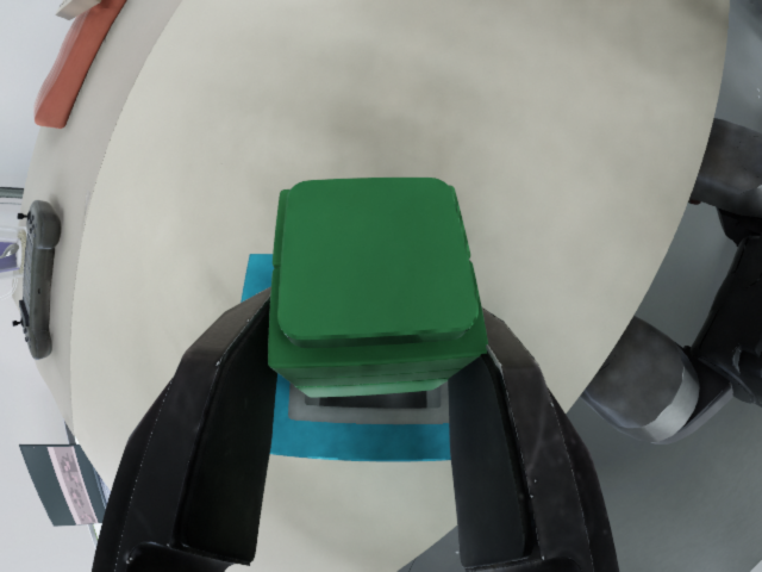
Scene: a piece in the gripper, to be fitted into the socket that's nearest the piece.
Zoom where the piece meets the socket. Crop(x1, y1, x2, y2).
crop(240, 210, 490, 460)
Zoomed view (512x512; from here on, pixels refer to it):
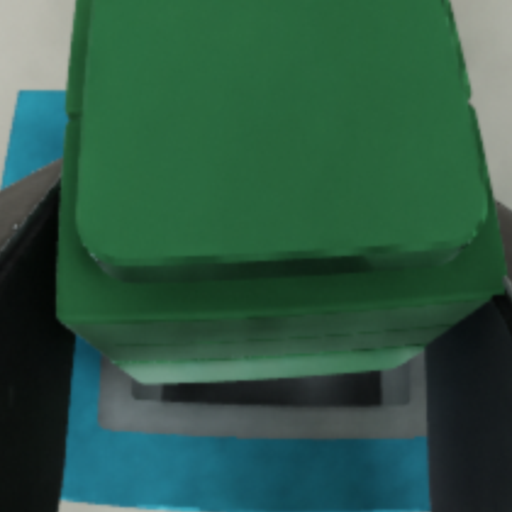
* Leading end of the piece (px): (261, 254)
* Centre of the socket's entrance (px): (273, 269)
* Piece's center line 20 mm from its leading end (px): (265, 196)
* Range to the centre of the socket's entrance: 9.5 cm
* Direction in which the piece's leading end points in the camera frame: [-0.06, 0.42, 0.91]
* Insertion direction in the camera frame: [-0.02, 0.38, 0.92]
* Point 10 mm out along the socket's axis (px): (273, 251)
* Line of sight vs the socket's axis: 13.1°
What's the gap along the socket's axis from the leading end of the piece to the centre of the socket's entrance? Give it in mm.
Can't tell exactly when looking along the axis: probably 6 to 17 mm. A look from the side would settle it.
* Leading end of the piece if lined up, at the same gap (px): (273, 254)
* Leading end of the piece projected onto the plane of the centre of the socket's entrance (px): (262, 268)
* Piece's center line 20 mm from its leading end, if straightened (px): (257, 203)
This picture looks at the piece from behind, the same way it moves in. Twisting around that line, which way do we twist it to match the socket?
Clockwise.
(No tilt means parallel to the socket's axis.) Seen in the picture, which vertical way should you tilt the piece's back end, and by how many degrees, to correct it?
Down, 2.3°
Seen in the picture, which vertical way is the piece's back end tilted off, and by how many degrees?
Up, 2.3°
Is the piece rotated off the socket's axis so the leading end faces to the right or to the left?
Left
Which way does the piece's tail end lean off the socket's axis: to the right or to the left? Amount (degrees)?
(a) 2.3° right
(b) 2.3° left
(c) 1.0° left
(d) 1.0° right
a
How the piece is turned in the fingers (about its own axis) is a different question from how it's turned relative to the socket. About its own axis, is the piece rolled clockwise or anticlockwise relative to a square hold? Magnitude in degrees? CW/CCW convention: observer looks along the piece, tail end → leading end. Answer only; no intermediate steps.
5.6° anticlockwise
